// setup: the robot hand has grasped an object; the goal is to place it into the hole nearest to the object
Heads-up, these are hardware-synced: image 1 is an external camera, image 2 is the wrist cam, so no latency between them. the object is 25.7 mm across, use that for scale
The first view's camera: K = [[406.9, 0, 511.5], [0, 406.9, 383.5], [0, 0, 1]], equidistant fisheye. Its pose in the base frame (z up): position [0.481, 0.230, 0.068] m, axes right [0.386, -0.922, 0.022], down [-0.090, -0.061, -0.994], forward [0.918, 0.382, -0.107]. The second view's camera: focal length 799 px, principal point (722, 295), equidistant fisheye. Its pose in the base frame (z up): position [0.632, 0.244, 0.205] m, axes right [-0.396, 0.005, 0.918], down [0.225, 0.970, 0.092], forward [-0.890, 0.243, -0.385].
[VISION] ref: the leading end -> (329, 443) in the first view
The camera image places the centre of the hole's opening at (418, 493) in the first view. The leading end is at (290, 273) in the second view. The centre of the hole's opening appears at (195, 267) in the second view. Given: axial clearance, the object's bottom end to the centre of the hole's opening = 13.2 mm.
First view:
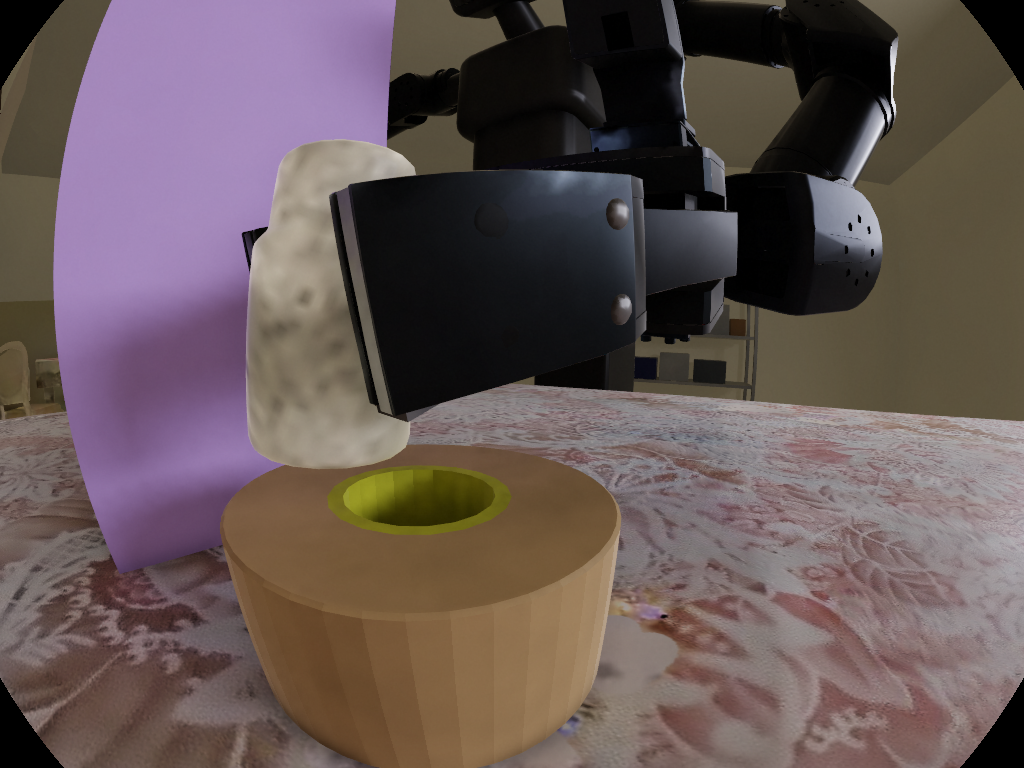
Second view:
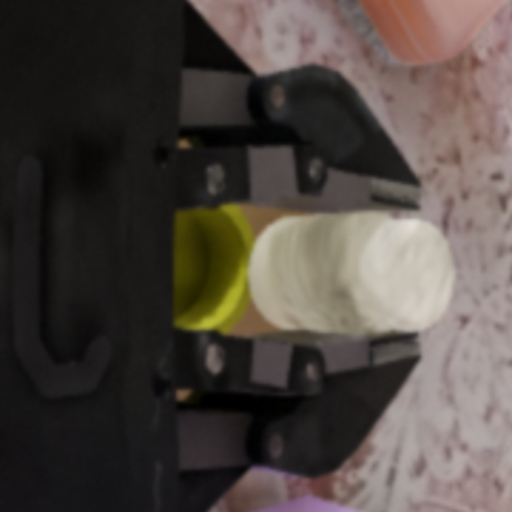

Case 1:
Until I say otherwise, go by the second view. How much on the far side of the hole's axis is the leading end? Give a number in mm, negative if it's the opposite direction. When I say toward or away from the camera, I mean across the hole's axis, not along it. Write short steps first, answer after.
The second view: leading end at (290, 273), hole at (195, 267)
The first view: leading end at (329, 443), hole at (418, 493)
Let g be the gap along the axis, d the offset away from the second view's camera, and s the offset downward in the second view
s ≈ -1.6 mm
In the second view it looks 22.6 mm out along the axis: 0.49 g + 0.87 d + 0.01 s = 22.6
In the first view it looks 7.8 mm out along the axis: 0.93 g - 0.21 d + 0.3 s = 7.8
Solving: g = 13.1 mm, d = 18.6 mm
Answer: 18.6
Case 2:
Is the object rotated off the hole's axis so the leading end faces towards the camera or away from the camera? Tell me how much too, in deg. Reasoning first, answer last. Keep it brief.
If it were straight, the object would be seen about 36° from end-on
It's seen about 36° from end-on
Its back end leans 36 - 36 = 0°
Answer: 0°
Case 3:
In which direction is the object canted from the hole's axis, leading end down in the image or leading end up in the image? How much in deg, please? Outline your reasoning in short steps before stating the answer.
Leading end at (290, 273)
30 mm back along its center line: (373, 274)
If it were straight, that would be at (374, 284)
The difference has a component of 9.7 px up in the image
At about 4.91 px/mm, that's 9.7 / 4.91 = 2.0 mm
Its back end leans asin(2.0 / 30) = 4° that way, so its leading end points down in the image
Answer: Down, 4°
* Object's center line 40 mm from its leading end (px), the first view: (345, 187)
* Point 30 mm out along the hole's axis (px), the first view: (416, 336)
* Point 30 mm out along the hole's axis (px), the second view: (265, 277)
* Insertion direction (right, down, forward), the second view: [-0.92, -0.09, 0.39]
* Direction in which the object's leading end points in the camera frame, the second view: [-0.92, -0.03, 0.40]
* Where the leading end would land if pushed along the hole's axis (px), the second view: (259, 269)
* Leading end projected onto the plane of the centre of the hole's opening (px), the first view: (336, 519)
